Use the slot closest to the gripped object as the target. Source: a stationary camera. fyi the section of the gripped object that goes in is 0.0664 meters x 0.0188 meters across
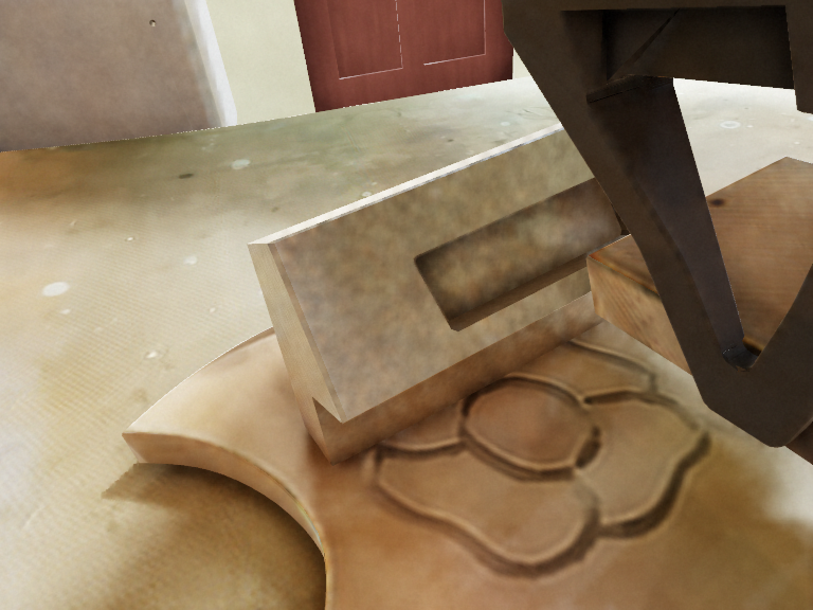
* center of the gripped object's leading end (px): [692, 232]
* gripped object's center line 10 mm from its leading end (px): [730, 249]
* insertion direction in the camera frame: [-0.41, -0.09, 0.91]
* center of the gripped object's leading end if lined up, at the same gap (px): [597, 243]
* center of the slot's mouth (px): [543, 244]
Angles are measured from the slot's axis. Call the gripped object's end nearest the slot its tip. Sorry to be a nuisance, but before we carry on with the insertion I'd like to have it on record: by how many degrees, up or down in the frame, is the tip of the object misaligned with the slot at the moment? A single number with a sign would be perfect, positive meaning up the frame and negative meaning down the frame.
+23°
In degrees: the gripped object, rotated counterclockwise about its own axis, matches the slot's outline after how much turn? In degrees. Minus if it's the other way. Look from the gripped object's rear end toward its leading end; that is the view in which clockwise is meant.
-1
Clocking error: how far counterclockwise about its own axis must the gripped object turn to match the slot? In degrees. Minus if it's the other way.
-1
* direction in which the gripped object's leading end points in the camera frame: [-0.49, -0.47, 0.74]
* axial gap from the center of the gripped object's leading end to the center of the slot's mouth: 18 mm
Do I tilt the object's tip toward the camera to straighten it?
No.
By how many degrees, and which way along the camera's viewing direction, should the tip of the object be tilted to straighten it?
7° away from the camera
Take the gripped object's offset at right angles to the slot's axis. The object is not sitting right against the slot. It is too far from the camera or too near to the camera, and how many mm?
Too far from the camera, by 29 mm.
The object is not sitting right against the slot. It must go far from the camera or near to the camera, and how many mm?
Near to the camera, by 29 mm.
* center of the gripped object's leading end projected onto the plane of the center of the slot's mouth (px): [632, 233]
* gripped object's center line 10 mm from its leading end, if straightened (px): [731, 231]
